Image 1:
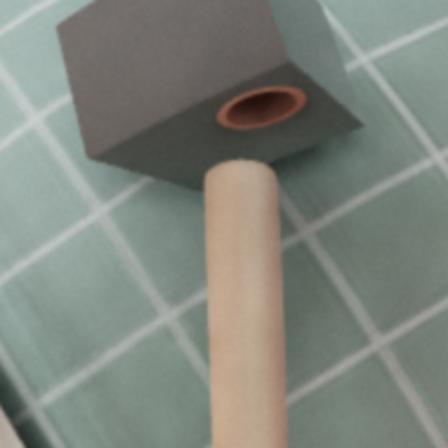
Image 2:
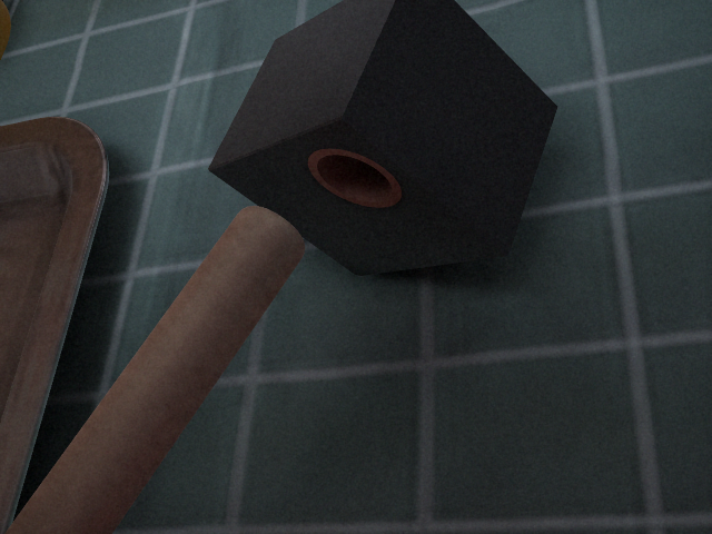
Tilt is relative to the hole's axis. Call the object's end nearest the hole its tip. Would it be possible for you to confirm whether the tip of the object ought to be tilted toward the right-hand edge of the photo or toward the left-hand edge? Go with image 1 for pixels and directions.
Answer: It ought to be tilted toward the left-hand edge.

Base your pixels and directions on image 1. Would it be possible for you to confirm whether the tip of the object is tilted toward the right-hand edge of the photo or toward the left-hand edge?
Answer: It is tilted toward the right-hand edge.

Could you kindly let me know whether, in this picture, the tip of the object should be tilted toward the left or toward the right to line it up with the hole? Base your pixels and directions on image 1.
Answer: The tip should be tilted toward the left.

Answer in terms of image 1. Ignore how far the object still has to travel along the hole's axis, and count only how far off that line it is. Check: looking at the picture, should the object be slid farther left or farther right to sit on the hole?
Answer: Farther right

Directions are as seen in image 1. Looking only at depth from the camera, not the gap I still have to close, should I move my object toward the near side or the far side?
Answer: Toward the far side.

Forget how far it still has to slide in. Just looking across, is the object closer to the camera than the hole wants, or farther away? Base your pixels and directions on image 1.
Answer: closer
